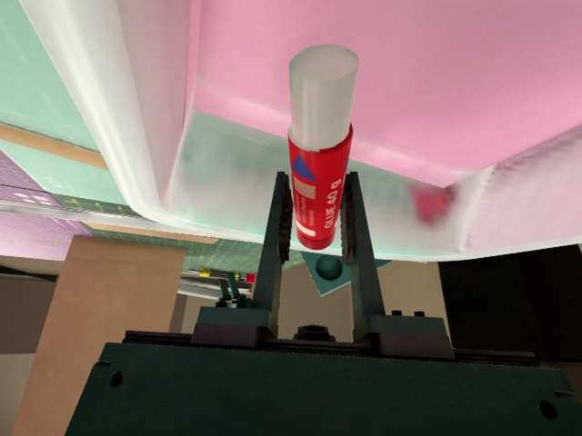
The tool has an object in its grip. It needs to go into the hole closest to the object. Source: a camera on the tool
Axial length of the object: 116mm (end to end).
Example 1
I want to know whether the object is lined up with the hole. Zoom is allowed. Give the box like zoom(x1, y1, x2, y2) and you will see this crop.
zoom(190, 90, 430, 330)
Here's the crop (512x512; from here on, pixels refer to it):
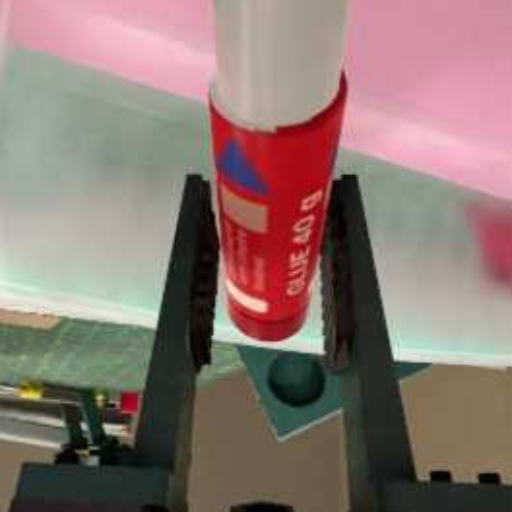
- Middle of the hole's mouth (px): [295, 376]
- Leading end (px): [267, 305]
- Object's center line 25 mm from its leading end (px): [264, 263]
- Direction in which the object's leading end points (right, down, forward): [0.11, 0.55, 0.83]
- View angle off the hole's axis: 11 deg

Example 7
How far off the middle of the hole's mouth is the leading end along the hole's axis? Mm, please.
Hard to tell when looking along the axis: probably 78 to 107 mm. A look from the side would settle it.
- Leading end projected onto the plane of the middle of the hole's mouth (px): [275, 366]
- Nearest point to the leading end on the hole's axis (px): [298, 318]
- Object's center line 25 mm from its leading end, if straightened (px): [263, 278]

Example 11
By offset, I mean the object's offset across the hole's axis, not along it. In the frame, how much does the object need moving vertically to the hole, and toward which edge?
5.0 mm, toward the bottom edge

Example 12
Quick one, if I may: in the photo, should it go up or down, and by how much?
Down, 5.0 mm

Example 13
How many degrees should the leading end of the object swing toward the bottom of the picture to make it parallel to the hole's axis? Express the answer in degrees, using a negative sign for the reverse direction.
-12

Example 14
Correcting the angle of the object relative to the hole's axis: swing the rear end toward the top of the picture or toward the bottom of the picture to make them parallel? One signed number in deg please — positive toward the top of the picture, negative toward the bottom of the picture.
-12
